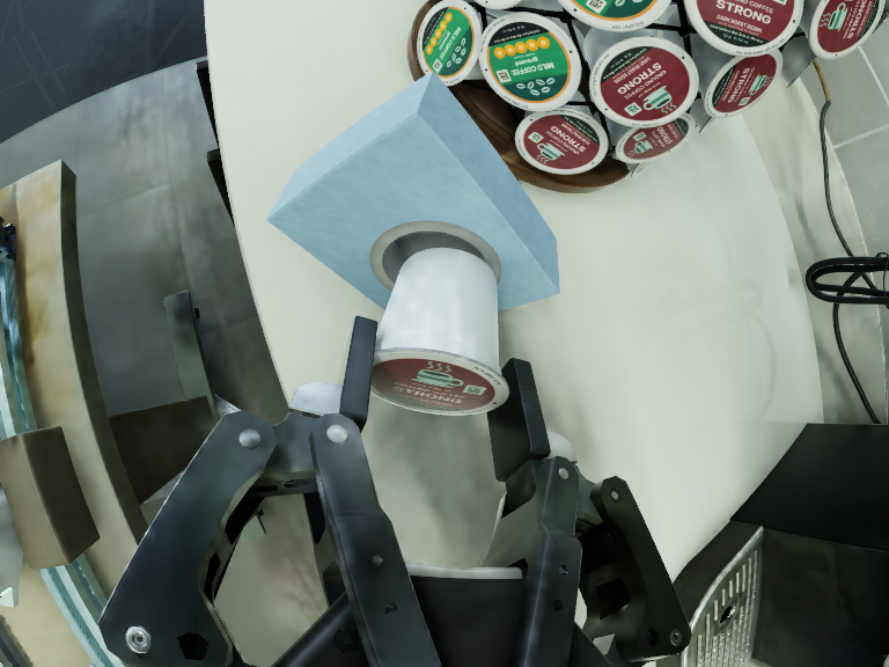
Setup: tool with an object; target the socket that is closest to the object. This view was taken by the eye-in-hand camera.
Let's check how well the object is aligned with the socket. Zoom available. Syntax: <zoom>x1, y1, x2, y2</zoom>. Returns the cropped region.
<zoom>340, 190, 600, 450</zoom>
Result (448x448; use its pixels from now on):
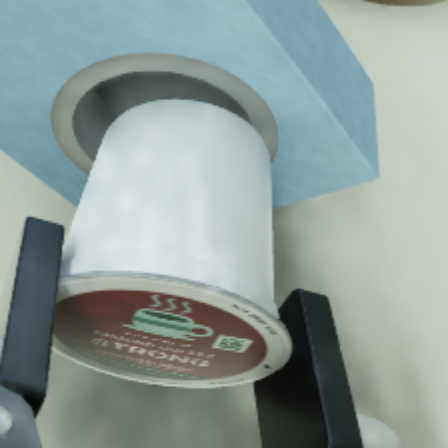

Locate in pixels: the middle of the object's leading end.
(186, 152)

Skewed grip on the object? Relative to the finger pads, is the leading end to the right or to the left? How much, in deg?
Right, 3°

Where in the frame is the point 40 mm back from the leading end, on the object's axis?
(158, 319)

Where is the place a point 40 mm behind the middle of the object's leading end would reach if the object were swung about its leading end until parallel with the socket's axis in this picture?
(162, 318)

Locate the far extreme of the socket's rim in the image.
(155, 188)

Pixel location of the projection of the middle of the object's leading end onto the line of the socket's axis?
(162, 140)

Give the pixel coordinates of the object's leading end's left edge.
(104, 138)

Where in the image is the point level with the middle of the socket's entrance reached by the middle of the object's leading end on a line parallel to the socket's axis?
(187, 148)

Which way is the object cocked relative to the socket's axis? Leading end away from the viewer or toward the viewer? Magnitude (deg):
Toward, 1°

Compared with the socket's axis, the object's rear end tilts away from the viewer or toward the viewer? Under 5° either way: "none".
none

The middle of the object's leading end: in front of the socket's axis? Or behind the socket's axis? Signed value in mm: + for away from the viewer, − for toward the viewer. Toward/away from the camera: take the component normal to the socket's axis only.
2.7

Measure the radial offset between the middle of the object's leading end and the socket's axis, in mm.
6.2 mm
